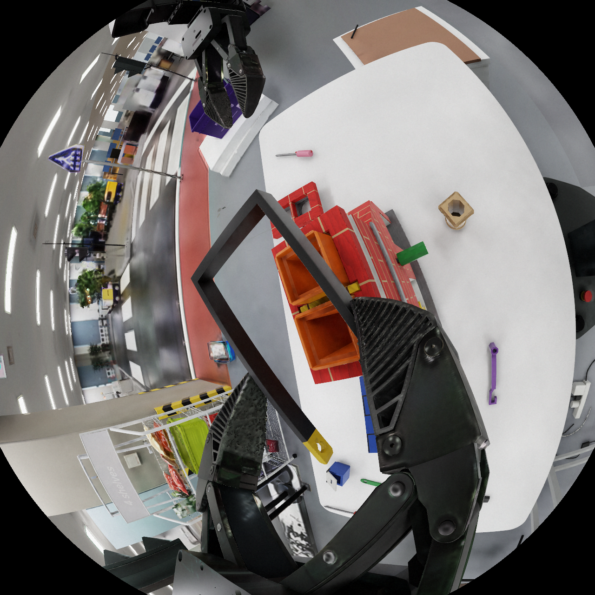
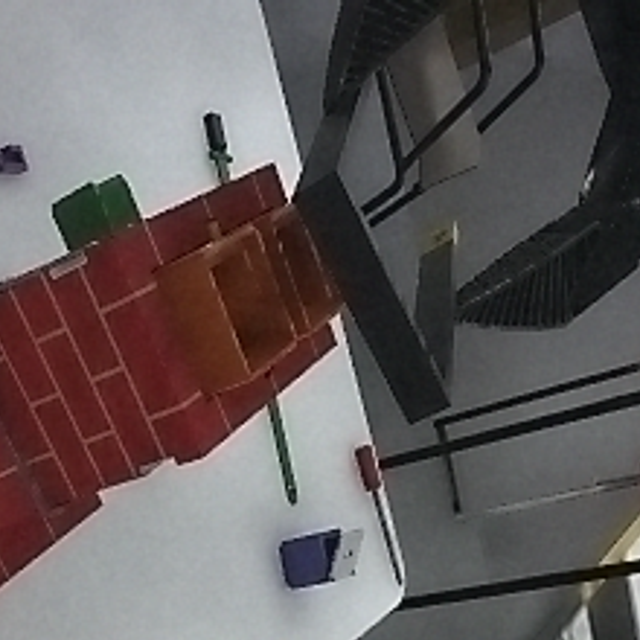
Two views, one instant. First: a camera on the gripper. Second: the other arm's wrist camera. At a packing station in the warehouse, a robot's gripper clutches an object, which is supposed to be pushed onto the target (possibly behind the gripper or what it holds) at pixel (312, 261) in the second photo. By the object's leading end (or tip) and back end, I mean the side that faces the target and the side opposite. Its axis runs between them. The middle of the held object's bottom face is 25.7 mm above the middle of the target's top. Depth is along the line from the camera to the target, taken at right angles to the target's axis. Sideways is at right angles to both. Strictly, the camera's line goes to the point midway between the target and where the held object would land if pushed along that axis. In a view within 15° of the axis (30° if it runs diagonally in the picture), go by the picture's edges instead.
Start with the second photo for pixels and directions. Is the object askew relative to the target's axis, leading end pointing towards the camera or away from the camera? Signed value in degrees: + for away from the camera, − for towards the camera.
-11
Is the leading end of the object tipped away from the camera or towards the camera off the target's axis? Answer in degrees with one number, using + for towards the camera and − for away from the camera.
+11
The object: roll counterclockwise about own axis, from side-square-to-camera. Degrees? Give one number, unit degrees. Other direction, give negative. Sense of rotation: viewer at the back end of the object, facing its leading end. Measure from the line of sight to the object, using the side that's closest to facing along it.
+15
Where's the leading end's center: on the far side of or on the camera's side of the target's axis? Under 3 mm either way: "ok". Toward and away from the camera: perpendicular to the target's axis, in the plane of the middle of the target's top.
ok
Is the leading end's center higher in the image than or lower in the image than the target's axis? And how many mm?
2.6 mm higher
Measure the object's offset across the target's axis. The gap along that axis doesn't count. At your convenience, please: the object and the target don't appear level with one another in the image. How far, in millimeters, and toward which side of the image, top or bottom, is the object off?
Toward the top, 2.6 mm
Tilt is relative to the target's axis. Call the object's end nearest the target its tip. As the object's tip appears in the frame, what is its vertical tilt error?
Tip tilted down
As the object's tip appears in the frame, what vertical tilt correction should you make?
Tip tilted up
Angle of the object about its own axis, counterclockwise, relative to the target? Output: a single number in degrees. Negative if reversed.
+13
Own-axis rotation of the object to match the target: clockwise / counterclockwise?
Clockwise
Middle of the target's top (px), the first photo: [325, 336]
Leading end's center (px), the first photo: [304, 343]
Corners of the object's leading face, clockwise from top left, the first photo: [271, 193], [432, 418], [330, 452], [205, 275]
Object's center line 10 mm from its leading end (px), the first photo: [296, 349]
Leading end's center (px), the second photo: [373, 227]
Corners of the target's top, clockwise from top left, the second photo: [266, 214], [314, 188], [353, 303], [310, 337]
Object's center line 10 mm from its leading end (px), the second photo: [399, 211]
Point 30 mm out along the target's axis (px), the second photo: [387, 229]
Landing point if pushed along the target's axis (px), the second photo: [309, 255]
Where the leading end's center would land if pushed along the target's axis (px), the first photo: [327, 334]
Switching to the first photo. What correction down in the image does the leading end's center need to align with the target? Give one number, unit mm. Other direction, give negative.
+0.5
